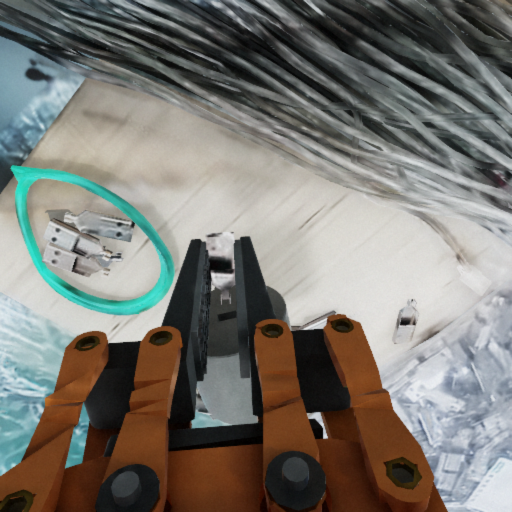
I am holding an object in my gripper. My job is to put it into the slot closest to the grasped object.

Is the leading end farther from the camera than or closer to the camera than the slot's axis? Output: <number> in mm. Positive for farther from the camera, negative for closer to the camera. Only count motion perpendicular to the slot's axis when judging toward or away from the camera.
-2
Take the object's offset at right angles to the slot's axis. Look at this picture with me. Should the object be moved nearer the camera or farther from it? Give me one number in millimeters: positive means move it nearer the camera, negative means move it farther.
-2 mm
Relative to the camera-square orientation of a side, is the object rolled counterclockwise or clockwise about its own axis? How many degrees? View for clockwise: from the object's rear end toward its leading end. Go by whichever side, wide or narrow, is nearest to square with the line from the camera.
3° clockwise
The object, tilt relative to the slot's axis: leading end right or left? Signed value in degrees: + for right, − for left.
-10
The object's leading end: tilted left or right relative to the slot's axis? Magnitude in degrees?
10° left
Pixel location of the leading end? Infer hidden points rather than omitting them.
(225, 301)
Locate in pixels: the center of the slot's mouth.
(230, 315)
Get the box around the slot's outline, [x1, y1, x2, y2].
[216, 308, 243, 322]
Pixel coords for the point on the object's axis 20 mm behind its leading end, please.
(222, 265)
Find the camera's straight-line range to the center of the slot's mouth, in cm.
19.2 cm
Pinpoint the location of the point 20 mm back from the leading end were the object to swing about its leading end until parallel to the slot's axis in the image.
(214, 266)
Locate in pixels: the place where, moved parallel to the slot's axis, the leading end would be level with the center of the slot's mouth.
(231, 317)
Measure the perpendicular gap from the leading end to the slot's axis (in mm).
2
